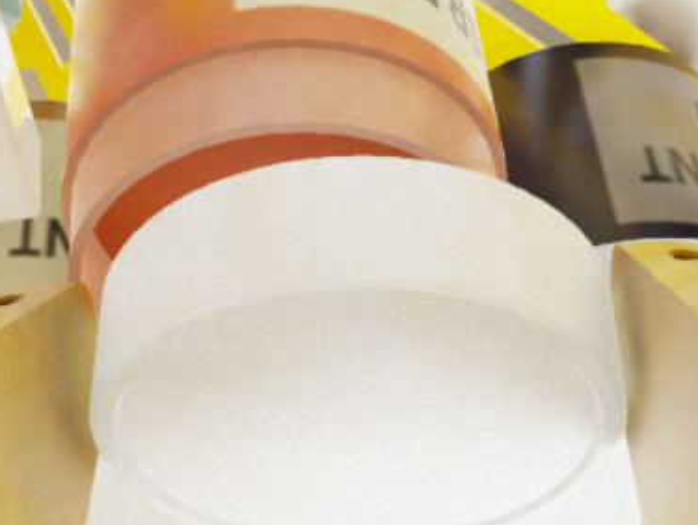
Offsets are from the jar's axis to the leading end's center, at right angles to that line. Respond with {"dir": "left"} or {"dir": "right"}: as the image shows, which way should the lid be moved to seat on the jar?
{"dir": "left"}
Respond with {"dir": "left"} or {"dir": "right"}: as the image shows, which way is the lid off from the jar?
{"dir": "right"}
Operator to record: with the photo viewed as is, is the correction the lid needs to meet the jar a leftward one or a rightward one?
Leftward
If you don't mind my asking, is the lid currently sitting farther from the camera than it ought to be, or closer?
farther
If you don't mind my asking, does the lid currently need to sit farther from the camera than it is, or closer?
closer
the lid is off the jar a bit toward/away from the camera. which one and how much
away, 1.2 mm
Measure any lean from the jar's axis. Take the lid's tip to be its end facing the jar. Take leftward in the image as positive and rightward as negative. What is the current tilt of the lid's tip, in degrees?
-4°
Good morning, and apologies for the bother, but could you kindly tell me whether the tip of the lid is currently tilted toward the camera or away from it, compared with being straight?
Toward
